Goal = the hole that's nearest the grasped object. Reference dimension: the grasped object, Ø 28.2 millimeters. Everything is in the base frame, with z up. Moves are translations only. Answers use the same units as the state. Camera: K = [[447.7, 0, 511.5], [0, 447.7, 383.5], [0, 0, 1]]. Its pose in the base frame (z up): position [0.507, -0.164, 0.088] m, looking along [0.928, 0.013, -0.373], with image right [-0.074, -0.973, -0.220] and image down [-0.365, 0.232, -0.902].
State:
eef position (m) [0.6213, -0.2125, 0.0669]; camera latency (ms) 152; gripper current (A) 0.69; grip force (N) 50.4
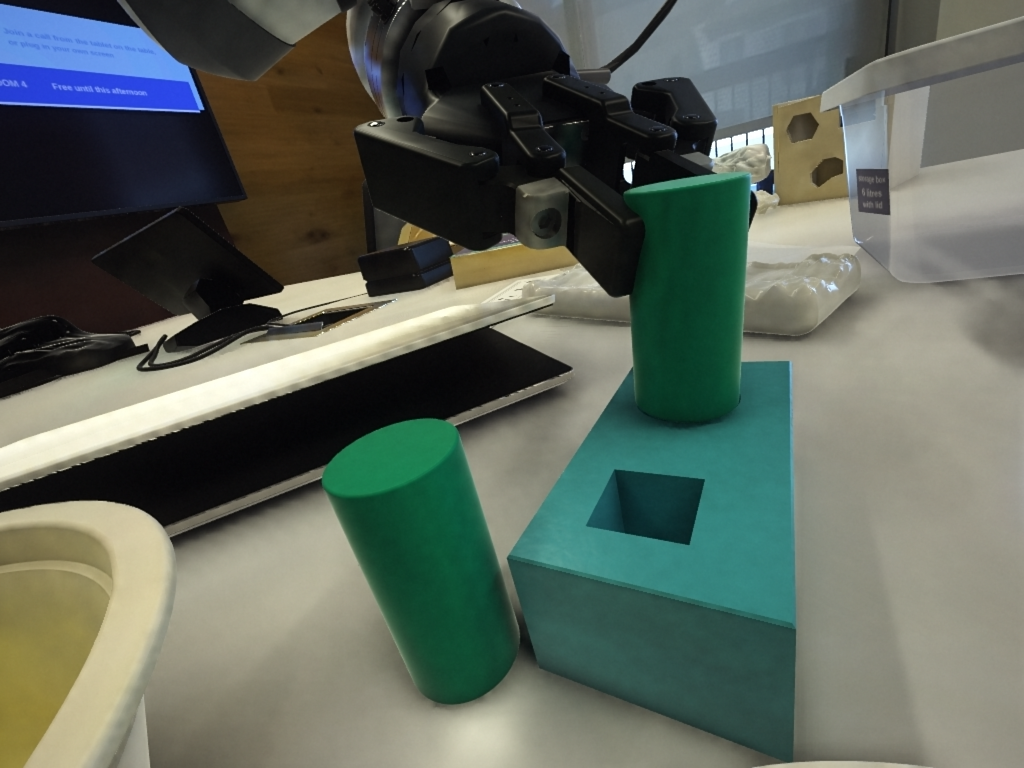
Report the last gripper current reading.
0.69 A
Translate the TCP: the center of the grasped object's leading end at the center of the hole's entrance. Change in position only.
[0.0028, -0.0015, -0.0017]
